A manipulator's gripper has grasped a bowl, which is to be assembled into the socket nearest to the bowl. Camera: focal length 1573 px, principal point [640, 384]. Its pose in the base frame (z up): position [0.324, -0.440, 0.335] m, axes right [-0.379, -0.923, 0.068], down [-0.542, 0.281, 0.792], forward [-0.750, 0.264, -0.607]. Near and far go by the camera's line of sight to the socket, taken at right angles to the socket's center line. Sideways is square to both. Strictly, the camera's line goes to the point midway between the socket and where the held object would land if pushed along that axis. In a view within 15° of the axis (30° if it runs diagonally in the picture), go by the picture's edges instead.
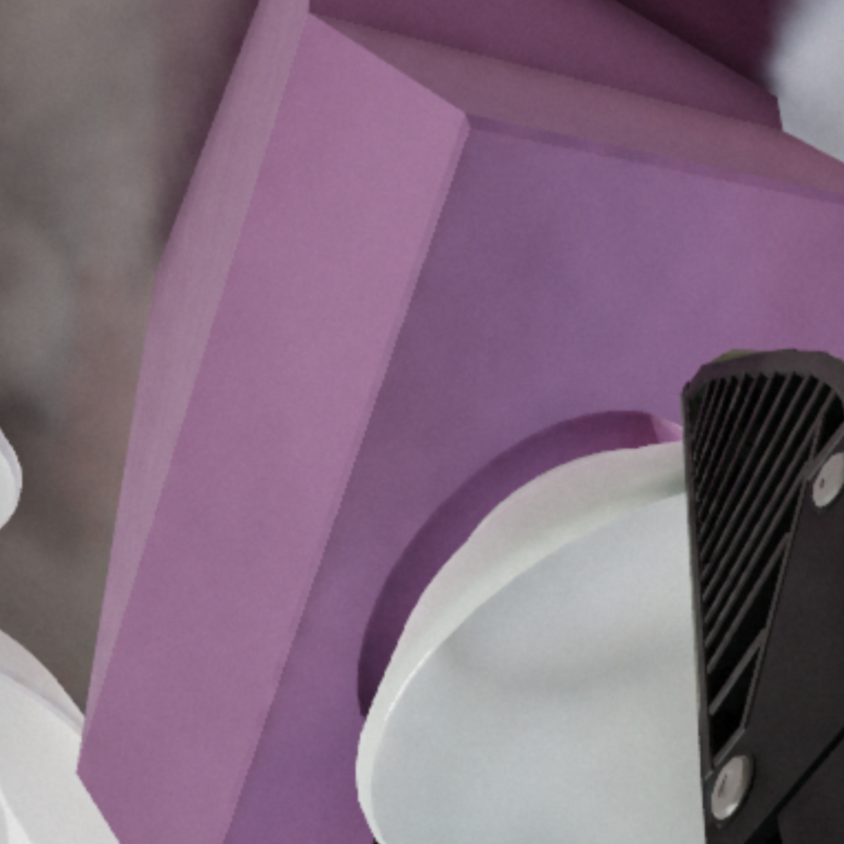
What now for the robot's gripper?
Tilt the bowl's tail end 15° toward the top of the picture, pivoting on its leading end. Shift the bowl 7.6 mm toward the bottom of the picture and 26.0 mm further from the camera. Then slide it straight in.

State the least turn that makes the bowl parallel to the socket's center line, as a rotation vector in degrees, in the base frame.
[15, 0, 0]

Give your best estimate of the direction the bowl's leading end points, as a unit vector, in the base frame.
[-0.01, 0.37, -0.93]

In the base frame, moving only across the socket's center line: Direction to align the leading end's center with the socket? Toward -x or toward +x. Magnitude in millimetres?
-x, 26.3 mm

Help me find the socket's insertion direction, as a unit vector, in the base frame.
[0.00, 0.61, -0.80]
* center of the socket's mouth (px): [551, 603]
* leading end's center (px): [585, 557]
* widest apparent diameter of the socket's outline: 445 px
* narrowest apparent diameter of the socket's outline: 267 px
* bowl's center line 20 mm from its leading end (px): [651, 678]
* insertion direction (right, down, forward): [-0.61, -0.46, 0.64]
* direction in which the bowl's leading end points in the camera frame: [-0.40, -0.62, 0.67]
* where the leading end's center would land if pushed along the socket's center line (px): [500, 481]
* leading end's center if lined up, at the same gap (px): [631, 680]
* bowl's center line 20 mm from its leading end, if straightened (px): [687, 649]
